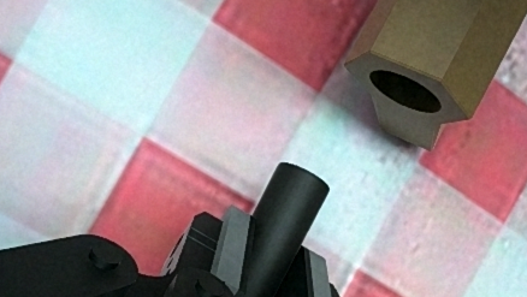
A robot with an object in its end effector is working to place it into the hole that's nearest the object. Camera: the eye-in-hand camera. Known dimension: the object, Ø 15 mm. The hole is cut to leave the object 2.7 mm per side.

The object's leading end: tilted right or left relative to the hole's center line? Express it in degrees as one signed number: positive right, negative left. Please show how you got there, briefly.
Leading end at x=304, y=177
30 mm back along its center line: x=250, y=280
If it were straight, that would be at x=248, y=280
The difference has a component of 2.2 px right
At about 3.96 px/mm, that's 2.2 / 3.96 = 0.6 mm
Its tail end leans asin(0.6 / 30) = 1° that way, so its leading end points left
Answer: -1

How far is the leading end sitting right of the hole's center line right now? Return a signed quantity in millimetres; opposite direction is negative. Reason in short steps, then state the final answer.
Leading end at x=304, y=177, hole at x=404, y=92
Gap along the axis ≈ 32.0 mm
Pushed straight in, it lands at x=362, y=68
Its miss has a component of 48.5 px left
Scale that way ≈ 3.85 px/mm
Offset = 48.5 / 3.85 = 12.6 mm
Answer: -12.6

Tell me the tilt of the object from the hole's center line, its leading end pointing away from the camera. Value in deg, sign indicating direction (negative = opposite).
7

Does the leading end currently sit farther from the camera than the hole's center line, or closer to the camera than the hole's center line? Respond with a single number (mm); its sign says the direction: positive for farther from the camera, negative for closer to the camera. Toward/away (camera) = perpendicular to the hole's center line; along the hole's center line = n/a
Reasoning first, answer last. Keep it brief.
Leading end at x=304, y=177, hole at x=404, y=92
Gap along the axis ≈ 32.0 mm
Pushed straight in, it lands at x=362, y=68
Its miss has a component of 1.2 px closer to the camera
Scale that way ≈ 1.34 px/mm
Offset = 1.2 / 1.34 = 0.9 mm
Answer: -0.9
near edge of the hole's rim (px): x=413, y=80
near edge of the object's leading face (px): x=306, y=169
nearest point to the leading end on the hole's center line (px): x=347, y=200
